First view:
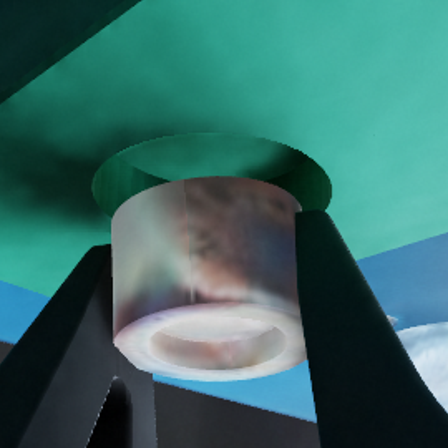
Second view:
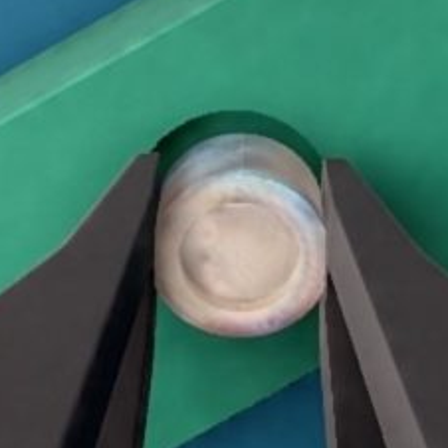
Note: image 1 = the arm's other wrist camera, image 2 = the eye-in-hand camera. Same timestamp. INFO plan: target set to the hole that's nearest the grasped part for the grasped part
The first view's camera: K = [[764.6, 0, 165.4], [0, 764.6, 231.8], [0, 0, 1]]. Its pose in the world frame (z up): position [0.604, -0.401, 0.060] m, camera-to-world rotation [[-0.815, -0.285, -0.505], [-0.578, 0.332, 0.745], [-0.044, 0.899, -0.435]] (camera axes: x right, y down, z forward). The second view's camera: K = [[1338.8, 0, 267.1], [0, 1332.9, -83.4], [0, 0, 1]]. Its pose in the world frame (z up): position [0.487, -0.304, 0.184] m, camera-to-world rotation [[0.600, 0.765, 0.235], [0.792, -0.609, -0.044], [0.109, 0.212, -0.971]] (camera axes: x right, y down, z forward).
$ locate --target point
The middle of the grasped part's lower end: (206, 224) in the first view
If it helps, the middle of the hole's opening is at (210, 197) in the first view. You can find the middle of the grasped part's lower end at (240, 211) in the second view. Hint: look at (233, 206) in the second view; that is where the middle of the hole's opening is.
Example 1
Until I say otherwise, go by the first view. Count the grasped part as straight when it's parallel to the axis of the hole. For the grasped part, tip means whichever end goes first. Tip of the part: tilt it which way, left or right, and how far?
5° to the right
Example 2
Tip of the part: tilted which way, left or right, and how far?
5° to the left
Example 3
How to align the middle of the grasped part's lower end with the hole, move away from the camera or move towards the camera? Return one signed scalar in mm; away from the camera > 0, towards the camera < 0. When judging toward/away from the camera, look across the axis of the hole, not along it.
-0.9
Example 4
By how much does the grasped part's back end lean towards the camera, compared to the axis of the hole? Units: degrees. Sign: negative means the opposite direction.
1
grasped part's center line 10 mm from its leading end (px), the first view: (212, 305)
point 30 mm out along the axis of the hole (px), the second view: (256, 319)
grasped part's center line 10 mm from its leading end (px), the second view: (240, 245)
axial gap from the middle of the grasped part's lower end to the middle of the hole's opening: 3.1 mm
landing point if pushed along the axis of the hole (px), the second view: (238, 201)
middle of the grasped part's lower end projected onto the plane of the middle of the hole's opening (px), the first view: (207, 201)
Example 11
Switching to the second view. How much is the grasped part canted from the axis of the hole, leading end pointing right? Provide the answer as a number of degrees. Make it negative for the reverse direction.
5
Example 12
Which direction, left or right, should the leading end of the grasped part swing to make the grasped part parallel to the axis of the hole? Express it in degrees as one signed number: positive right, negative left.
-5
